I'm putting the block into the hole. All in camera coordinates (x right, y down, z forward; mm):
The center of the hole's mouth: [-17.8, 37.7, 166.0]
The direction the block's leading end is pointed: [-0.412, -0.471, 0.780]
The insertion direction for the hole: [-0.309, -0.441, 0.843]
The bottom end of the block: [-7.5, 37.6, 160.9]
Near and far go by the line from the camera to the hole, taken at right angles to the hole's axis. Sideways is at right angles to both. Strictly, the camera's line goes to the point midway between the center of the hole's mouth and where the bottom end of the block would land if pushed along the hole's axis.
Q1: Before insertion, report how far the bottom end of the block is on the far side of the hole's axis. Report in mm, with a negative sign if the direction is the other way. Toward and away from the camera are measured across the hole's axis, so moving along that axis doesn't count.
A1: 0
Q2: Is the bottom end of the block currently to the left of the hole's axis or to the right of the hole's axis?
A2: right
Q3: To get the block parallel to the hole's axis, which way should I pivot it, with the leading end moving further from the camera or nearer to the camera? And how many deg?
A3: further, 4.7°
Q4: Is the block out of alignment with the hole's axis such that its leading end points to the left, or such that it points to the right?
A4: left
